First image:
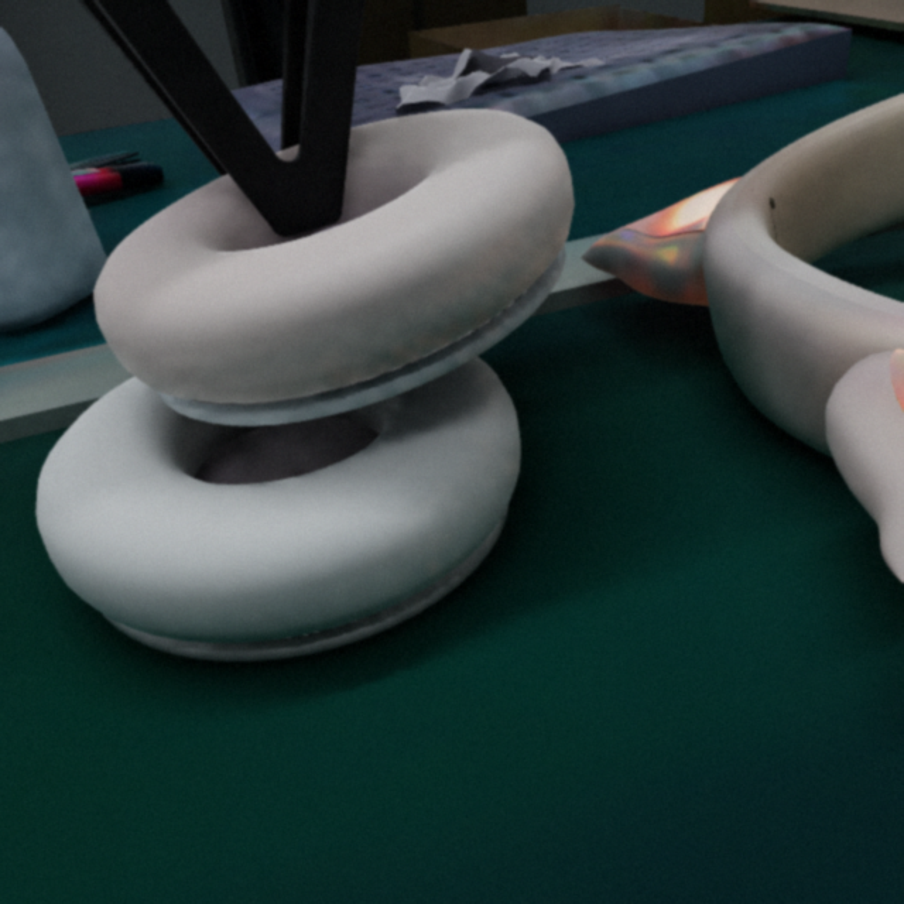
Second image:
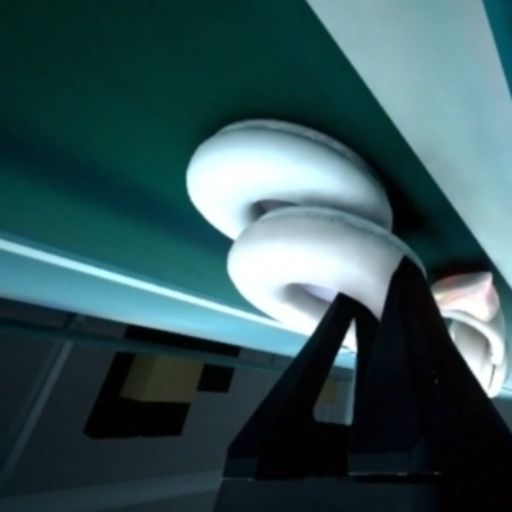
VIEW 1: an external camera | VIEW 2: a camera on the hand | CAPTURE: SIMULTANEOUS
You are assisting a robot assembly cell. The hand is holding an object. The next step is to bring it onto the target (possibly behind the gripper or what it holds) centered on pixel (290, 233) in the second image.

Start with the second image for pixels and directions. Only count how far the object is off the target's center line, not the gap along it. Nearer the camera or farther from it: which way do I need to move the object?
Nearer the camera.

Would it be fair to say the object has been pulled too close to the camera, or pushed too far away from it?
pushed

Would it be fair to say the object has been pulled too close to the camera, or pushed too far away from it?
pushed

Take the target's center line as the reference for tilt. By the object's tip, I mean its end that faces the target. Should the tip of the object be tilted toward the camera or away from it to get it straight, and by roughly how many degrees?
Toward the camera, 7°

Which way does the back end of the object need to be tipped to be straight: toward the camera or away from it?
The back end needs to be tipped away from the camera.

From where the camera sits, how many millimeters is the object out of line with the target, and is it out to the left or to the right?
27.6 mm, to the right

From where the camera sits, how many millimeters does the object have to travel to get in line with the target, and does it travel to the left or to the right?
27.6 mm, to the left

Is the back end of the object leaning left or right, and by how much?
Left, 7°
